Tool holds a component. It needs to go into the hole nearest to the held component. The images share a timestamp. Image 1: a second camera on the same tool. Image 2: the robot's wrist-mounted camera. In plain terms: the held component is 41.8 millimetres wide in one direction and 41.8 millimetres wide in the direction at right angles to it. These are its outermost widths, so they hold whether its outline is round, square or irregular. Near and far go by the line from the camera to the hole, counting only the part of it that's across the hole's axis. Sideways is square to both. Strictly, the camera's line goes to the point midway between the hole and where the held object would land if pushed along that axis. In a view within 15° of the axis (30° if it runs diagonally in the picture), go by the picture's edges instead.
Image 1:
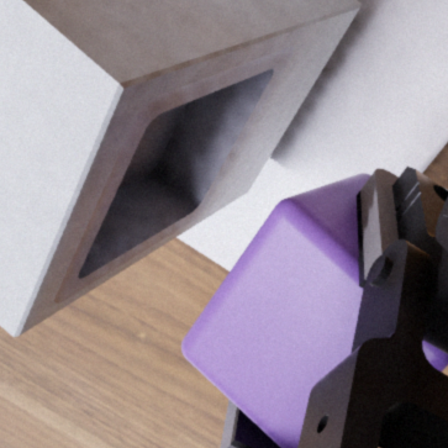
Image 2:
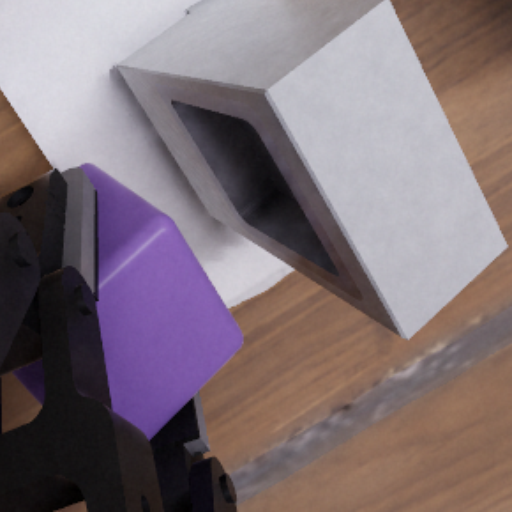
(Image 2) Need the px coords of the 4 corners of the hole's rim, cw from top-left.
(167, 98), (251, 121), (343, 280), (243, 221)
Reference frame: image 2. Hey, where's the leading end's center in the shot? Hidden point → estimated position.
(164, 242)
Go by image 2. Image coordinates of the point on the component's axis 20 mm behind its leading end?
(100, 299)
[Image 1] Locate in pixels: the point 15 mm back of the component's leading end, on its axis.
(325, 301)
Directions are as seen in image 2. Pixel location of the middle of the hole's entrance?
(246, 180)
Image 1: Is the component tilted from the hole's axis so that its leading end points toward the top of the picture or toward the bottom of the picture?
up
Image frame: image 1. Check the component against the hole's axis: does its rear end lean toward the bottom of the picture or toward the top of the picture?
down
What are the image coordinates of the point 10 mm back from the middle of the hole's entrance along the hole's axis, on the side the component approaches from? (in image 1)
(215, 203)
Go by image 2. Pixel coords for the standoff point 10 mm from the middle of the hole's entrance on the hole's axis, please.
(215, 204)
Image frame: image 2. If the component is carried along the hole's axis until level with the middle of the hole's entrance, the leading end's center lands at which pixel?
(244, 178)
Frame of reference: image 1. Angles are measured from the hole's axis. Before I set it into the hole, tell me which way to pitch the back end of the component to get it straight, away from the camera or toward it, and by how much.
Away from the camera by 4°
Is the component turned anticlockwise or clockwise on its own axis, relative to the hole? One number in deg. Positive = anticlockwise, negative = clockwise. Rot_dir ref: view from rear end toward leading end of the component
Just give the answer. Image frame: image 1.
-10
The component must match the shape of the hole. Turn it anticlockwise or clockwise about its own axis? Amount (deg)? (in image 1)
10° anticlockwise
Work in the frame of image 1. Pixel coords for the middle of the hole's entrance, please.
(178, 172)
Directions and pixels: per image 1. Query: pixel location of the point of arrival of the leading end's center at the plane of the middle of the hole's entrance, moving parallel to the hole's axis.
(179, 172)
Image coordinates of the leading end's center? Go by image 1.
(273, 253)
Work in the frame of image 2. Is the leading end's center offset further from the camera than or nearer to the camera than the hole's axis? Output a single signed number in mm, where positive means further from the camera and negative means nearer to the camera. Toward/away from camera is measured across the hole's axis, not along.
0.3
